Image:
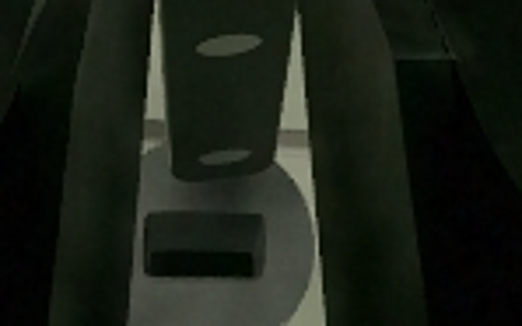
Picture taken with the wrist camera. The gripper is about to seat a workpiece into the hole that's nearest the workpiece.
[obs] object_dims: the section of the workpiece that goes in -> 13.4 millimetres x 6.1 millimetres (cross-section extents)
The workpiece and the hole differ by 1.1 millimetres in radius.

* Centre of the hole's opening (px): (204,244)
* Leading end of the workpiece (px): (220,160)
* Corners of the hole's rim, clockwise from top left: (144,210), (266,212), (265,279), (141,277)
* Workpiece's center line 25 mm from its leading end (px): (222,108)
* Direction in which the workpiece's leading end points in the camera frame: [-0.04, 0.40, 0.91]
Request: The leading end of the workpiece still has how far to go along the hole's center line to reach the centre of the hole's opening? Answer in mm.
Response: Can't tell exactly when looking along the axis: about 0 to 17 mm. A side view would help.
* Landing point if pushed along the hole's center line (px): (219,162)
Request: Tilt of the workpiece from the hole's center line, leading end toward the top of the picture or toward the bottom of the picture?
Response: Down
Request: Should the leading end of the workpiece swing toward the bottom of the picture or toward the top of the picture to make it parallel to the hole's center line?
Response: Up
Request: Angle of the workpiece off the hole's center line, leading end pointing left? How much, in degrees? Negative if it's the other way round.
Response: -0.7
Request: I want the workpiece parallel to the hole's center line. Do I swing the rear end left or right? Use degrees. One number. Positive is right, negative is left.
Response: 0.7
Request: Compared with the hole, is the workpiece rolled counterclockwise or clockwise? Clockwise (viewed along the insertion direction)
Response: Counterclockwise
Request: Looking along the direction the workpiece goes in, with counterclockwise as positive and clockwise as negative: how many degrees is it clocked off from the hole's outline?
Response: 8.5°
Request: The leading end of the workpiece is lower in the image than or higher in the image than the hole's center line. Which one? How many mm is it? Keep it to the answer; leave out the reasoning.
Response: 10.6 mm higher
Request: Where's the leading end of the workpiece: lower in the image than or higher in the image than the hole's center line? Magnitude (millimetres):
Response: 10.6 mm higher
